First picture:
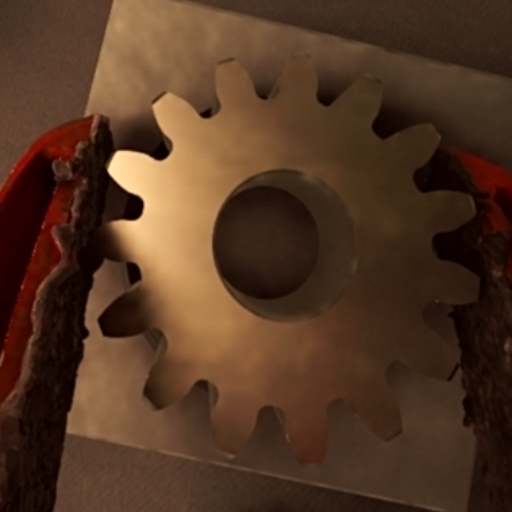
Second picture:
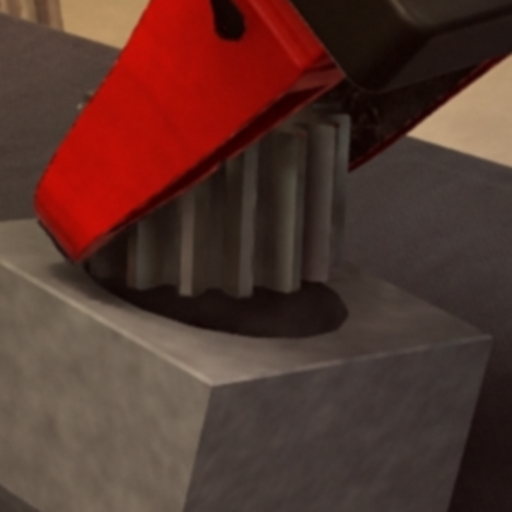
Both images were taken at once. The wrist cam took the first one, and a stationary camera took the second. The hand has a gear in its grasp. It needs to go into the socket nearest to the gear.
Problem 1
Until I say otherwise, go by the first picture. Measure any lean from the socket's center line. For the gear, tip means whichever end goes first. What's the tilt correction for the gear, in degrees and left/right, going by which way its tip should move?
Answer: 4° left
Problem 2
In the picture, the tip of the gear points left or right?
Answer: right
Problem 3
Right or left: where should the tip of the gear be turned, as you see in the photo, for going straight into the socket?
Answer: left
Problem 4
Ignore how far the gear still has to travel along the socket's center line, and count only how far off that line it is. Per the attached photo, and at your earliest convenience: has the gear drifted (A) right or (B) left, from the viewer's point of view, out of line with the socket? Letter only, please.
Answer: B
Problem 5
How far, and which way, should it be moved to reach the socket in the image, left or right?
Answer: 1.3 mm right
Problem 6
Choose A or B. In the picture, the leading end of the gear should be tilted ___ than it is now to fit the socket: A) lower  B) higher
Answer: B
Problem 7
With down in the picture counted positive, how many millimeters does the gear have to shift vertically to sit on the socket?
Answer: 1.4 mm
